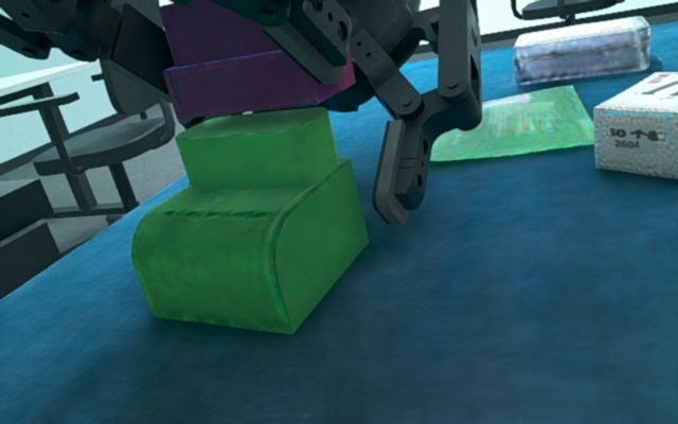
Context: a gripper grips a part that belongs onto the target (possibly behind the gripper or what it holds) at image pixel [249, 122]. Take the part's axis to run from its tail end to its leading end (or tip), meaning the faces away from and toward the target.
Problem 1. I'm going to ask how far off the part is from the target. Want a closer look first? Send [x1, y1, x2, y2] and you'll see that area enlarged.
[180, 0, 490, 310]
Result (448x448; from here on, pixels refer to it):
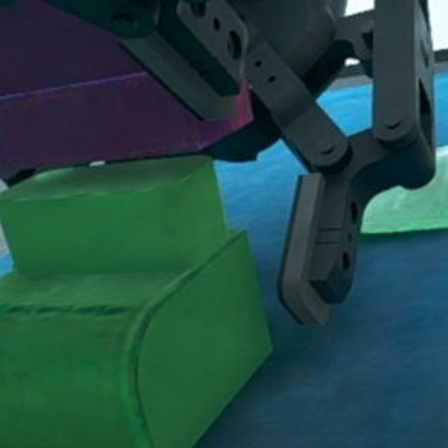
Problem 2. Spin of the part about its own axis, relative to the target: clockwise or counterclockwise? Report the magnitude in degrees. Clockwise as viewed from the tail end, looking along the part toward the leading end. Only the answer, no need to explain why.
0°
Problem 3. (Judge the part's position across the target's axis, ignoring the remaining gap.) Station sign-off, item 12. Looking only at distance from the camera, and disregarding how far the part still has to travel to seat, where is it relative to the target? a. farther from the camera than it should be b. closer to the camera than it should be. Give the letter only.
a
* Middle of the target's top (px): [100, 177]
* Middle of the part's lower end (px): [122, 147]
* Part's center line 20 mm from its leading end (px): [102, 71]
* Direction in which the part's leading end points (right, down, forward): [0.21, 0.90, 0.38]
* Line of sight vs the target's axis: 78°
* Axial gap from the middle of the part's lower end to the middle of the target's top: 5.4 mm
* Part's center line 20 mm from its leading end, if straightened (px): [103, 71]
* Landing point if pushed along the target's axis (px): [127, 167]
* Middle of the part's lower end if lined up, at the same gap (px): [94, 157]
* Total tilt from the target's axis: 0°
